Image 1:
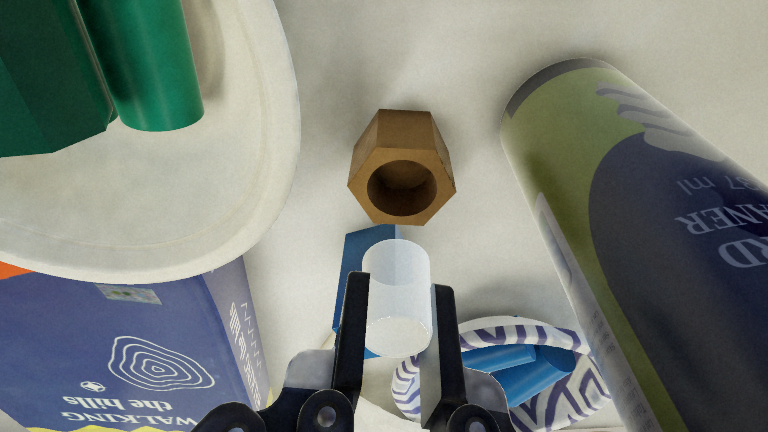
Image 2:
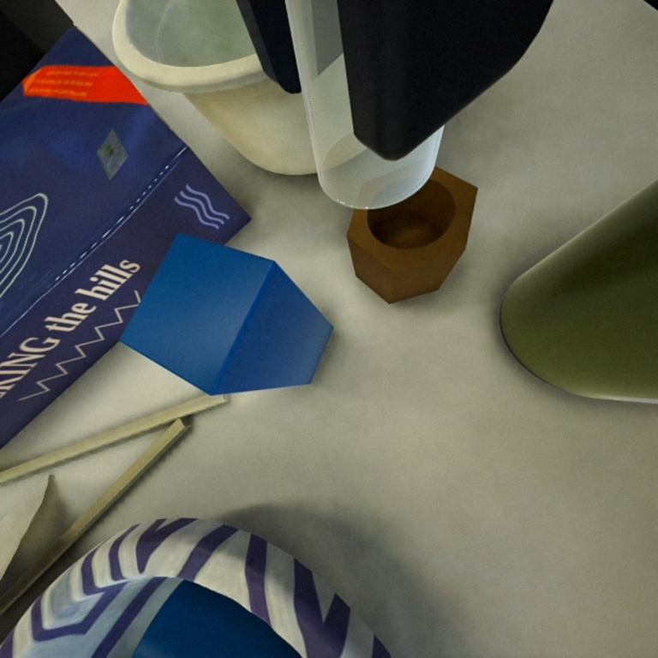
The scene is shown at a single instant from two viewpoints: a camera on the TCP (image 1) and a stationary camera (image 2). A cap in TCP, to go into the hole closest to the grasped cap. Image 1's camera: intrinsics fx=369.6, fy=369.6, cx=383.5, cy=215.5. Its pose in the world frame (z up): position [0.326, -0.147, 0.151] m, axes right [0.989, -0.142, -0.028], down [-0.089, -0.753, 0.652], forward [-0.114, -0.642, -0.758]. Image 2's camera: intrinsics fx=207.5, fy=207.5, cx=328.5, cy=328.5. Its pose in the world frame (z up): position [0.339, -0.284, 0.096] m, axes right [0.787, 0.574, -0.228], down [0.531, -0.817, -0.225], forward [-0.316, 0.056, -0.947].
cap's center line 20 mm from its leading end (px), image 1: (396, 307)
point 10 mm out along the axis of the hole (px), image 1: (402, 205)
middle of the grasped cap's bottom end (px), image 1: (395, 264)

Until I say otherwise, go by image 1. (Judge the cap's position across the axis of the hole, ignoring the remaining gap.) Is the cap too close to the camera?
No.

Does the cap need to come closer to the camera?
Yes.
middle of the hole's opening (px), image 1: (401, 189)
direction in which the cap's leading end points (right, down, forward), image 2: [0.18, 0.27, 0.95]
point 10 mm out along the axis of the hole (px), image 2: (413, 185)
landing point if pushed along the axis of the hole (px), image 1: (396, 217)
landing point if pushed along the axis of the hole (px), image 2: (375, 240)
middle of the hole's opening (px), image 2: (409, 211)

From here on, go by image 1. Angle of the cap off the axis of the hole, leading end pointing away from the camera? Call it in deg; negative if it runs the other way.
4
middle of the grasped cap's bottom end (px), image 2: (373, 163)
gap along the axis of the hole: 26.2 mm
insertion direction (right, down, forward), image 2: [0.23, 0.23, 0.95]

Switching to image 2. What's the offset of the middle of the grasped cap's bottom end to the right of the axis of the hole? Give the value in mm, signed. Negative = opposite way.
-10.0
